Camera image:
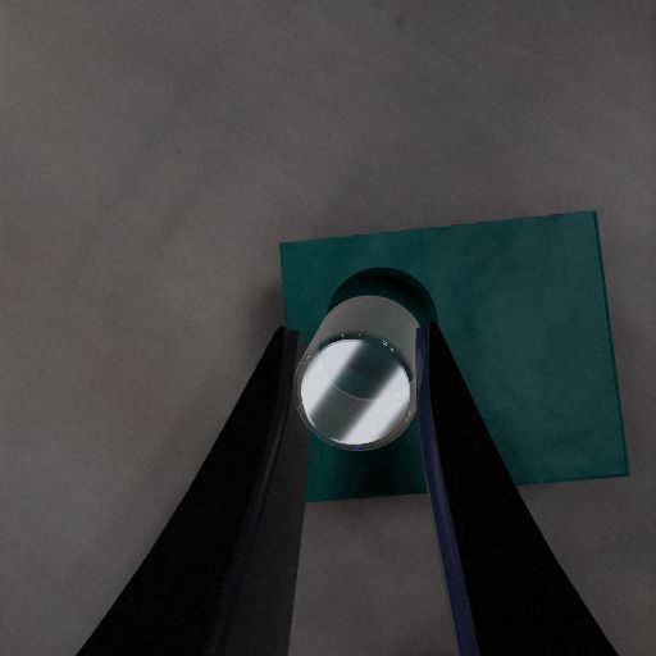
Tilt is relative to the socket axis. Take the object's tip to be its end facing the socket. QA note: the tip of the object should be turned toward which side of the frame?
Left
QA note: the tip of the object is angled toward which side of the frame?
Right
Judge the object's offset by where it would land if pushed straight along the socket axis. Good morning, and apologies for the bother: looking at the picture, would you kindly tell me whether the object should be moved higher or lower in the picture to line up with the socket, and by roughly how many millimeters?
Higher, by 5.7 mm
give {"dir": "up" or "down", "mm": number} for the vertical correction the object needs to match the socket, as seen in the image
{"dir": "up", "mm": 5.7}
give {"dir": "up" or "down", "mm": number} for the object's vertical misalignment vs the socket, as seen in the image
{"dir": "down", "mm": 5.7}
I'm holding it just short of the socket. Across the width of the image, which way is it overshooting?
To the left.
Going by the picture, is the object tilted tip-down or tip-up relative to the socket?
tip-up
